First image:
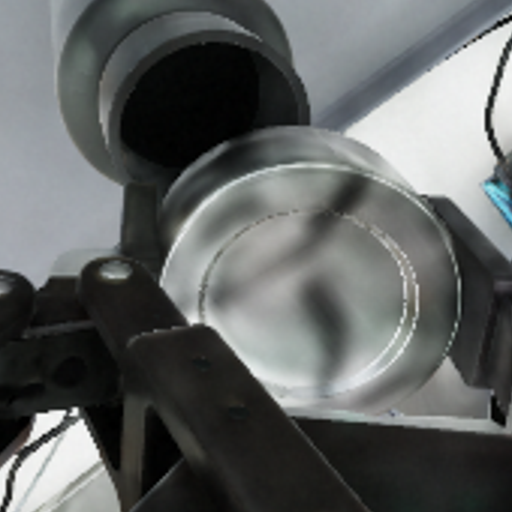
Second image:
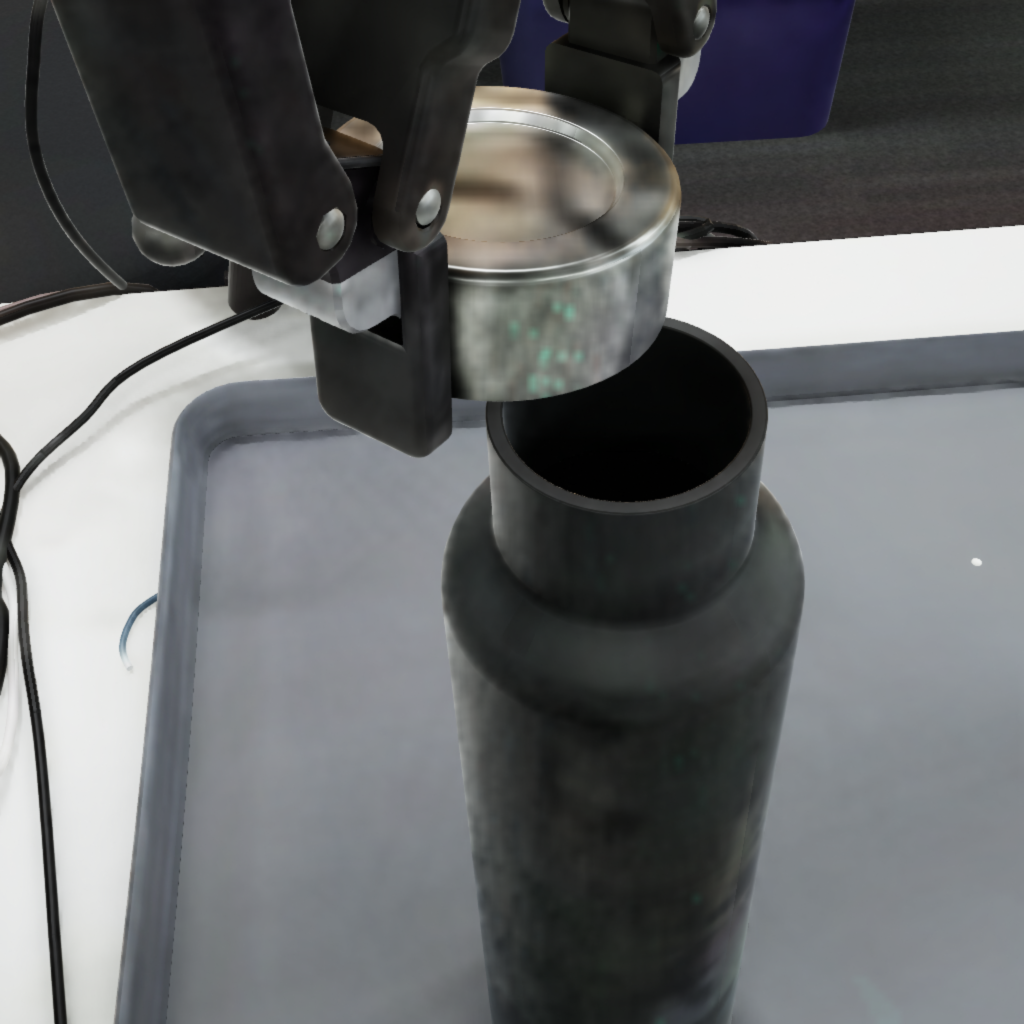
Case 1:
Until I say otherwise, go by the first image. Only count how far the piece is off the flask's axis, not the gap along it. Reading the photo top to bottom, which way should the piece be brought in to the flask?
Toward the top

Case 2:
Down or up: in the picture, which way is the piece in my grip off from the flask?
down

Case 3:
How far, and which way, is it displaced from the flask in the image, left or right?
11.3 mm right

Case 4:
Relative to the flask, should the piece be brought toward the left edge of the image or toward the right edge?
It should be brought toward the left edge.

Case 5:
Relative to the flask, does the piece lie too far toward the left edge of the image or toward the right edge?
It lies too far toward the right edge.

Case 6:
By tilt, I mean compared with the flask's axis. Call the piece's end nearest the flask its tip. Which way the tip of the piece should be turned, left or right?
It should be turned to the left.

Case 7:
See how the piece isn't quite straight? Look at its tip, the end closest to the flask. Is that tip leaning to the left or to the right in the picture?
Right
